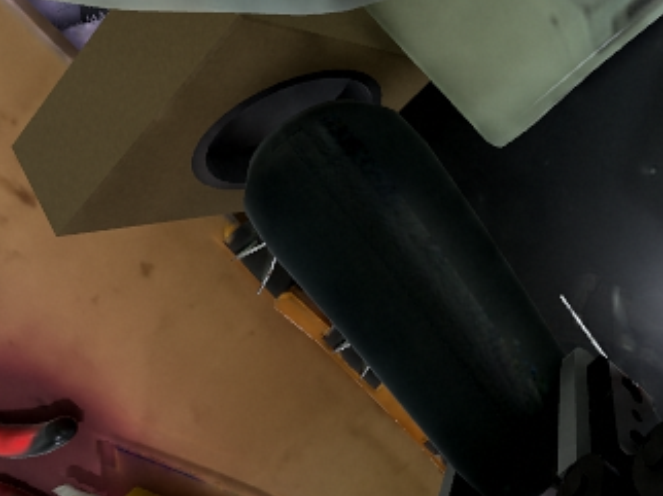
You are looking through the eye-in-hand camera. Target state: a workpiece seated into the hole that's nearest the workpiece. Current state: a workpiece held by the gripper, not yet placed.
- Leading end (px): x=316, y=147
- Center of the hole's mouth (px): x=296, y=133
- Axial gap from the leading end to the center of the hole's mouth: 11.4 mm
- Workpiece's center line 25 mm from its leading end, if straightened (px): x=358, y=214
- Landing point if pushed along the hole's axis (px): x=297, y=118
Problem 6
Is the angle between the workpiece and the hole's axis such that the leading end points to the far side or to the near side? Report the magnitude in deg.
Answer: 7.5 degrees to the far side
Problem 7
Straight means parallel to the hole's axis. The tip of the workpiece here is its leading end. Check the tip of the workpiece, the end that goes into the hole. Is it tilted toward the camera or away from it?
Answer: Away from it
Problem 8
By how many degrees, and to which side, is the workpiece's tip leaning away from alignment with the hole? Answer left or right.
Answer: 3.6 degrees, left
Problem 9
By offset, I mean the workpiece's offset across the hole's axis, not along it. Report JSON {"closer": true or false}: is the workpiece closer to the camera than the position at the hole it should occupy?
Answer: {"closer": true}
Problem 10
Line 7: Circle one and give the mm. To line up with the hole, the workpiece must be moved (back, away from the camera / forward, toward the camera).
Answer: Back, away from the camera, 8.0 mm
